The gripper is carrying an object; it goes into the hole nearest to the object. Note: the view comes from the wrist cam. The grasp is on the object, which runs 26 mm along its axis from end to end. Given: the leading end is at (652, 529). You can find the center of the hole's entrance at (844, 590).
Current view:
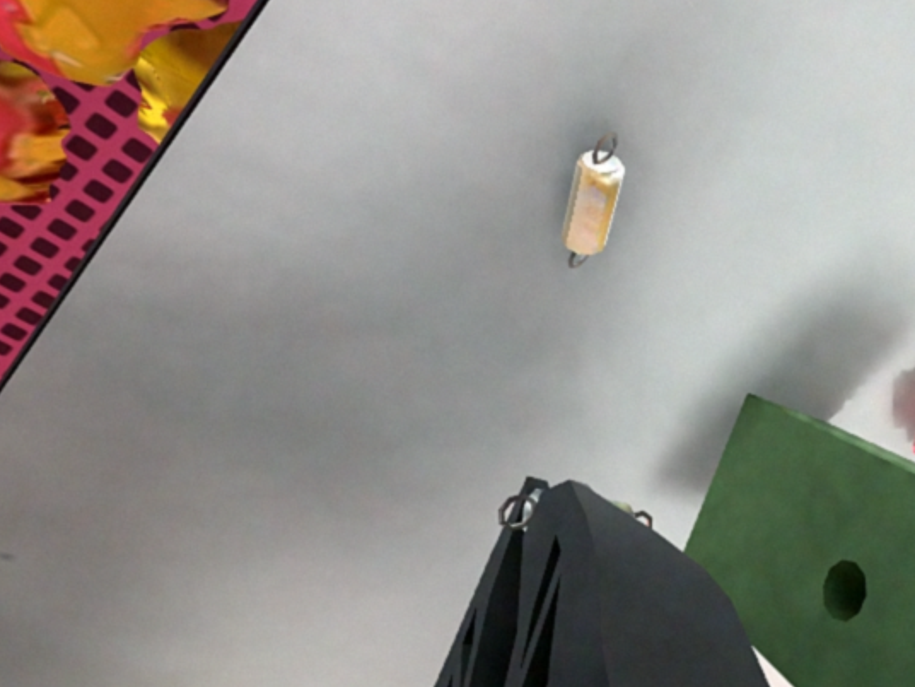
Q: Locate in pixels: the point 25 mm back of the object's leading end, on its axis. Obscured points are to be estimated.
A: (507, 511)

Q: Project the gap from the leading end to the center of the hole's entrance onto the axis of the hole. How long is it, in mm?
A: 31 mm

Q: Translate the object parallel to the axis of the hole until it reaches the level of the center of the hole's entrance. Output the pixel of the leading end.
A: (800, 569)

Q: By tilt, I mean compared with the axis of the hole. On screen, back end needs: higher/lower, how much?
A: Higher, 6°

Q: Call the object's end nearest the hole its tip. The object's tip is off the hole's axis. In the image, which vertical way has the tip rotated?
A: Up

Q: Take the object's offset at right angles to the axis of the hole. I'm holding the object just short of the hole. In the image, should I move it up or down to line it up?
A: down

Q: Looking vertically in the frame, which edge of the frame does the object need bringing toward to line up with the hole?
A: The bottom edge

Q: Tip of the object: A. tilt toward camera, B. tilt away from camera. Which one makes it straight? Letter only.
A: A

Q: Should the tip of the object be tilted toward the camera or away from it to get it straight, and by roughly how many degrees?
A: Toward the camera, 5°

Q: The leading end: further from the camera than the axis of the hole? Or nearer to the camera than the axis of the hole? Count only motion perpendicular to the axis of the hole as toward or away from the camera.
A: Further

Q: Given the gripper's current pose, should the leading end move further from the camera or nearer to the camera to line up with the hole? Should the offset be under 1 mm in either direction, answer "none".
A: Nearer

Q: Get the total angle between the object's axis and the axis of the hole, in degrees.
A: 8 deg
